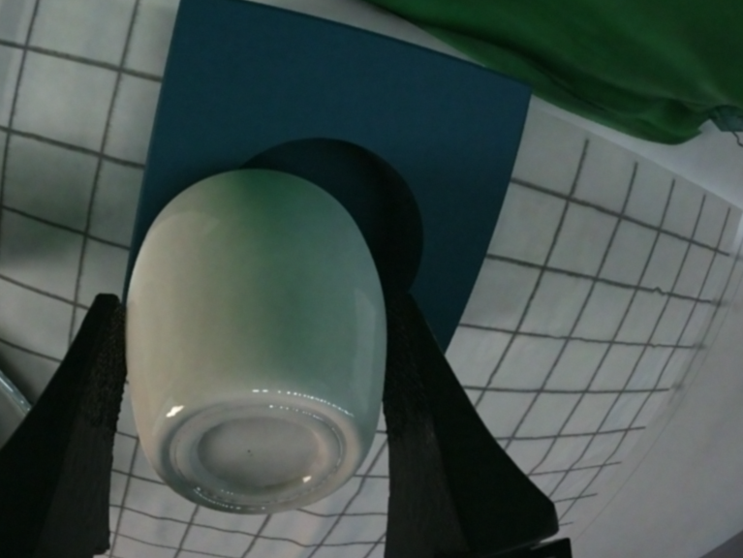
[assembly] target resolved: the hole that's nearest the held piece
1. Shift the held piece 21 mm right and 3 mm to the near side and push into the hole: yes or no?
No. Swing the held piece's back end 4 deg to the near side, pivoting on its leading end. Then make that move, and slide it straight in.
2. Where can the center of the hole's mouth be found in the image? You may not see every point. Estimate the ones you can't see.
x=313, y=254
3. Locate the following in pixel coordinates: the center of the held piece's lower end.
x=252, y=279
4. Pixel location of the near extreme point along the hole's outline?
x=293, y=140
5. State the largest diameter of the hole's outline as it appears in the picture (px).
228
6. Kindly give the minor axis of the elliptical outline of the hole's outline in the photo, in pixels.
208
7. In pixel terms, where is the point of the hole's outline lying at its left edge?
x=199, y=275
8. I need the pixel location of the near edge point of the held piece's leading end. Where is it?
x=228, y=169
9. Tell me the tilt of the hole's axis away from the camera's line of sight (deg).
23
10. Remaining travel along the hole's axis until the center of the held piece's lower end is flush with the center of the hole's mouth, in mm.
3 mm
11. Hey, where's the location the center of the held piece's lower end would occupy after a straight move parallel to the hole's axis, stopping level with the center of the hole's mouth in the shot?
x=252, y=275
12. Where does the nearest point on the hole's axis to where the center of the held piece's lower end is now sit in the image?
x=315, y=257
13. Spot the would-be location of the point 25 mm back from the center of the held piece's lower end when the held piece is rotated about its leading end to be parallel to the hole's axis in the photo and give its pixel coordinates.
x=252, y=316
